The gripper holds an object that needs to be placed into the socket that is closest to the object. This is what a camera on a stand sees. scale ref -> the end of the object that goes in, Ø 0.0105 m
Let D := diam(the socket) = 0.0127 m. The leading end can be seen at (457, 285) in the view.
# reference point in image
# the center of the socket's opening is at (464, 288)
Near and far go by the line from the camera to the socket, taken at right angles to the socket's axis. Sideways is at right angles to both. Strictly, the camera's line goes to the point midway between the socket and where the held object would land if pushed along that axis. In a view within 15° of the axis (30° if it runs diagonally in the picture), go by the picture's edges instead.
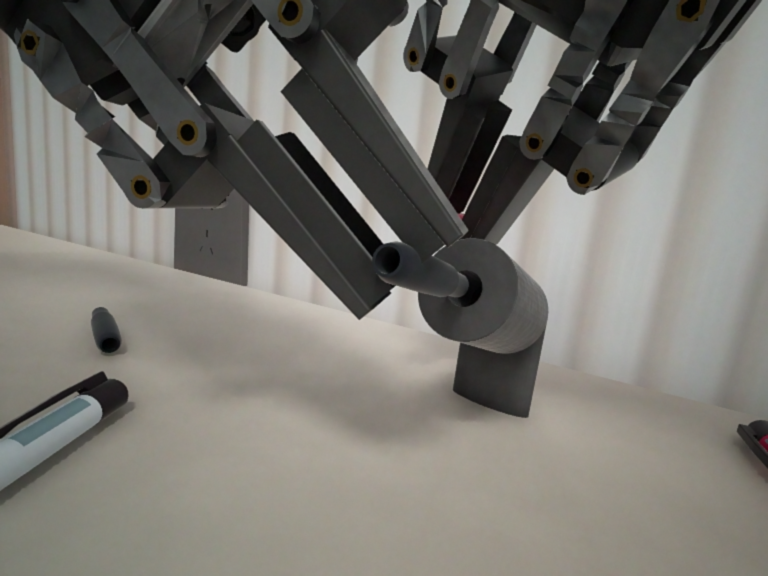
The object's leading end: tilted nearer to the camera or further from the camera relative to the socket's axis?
Further

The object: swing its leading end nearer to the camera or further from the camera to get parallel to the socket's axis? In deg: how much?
6° nearer

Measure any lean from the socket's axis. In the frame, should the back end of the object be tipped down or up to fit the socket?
up

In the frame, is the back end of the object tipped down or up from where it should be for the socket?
down
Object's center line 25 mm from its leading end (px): (428, 275)
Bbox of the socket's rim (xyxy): [446, 270, 482, 306]
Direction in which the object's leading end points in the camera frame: [0.46, 0.11, 0.88]
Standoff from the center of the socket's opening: 5.0 mm
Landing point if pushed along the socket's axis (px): (462, 288)
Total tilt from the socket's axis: 7°
